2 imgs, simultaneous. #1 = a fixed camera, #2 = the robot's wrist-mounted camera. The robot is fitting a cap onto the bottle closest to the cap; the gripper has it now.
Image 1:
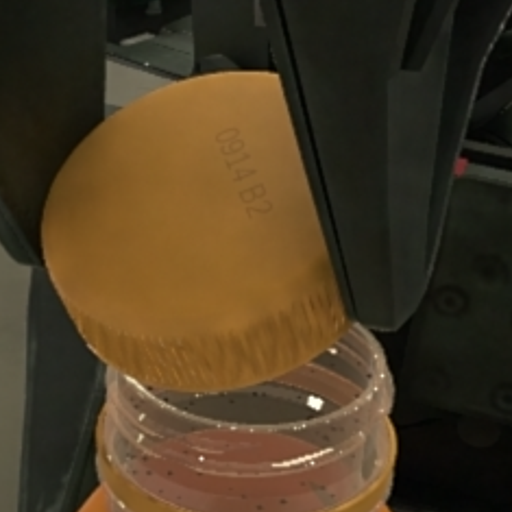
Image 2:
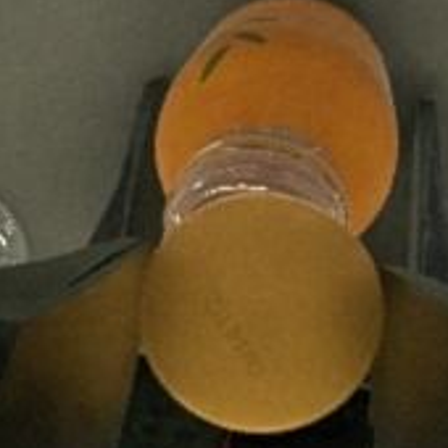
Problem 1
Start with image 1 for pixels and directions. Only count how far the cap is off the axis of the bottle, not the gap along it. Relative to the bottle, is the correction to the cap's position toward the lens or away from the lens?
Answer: Toward the lens
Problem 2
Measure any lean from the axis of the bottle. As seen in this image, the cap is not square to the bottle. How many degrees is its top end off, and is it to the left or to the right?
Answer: 15 degrees, to the left
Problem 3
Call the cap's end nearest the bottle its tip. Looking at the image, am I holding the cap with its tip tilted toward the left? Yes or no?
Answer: No
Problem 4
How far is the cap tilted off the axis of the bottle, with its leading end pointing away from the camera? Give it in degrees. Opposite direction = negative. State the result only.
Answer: 24
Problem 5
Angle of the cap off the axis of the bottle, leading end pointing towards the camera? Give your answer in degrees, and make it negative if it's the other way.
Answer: -24
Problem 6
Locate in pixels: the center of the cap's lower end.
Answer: [226, 253]
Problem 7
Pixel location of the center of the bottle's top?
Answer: [251, 353]
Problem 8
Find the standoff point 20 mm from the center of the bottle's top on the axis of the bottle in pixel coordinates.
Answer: [260, 209]
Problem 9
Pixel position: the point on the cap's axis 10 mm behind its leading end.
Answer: [205, 199]
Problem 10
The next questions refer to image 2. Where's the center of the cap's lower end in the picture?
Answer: [259, 305]
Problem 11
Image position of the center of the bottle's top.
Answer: [248, 262]
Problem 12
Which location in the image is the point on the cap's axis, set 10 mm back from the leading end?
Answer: [261, 317]
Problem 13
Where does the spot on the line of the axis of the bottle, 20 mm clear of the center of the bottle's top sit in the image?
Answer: [232, 327]
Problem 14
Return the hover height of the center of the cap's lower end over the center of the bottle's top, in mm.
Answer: 13.5 mm
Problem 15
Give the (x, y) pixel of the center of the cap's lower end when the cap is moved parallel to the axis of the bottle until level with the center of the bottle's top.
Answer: [268, 263]
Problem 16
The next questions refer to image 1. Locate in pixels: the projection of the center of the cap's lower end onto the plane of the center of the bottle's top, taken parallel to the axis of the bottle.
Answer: [222, 348]
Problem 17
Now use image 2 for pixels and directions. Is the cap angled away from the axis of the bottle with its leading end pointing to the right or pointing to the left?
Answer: left
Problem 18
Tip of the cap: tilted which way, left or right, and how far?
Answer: 3° to the left
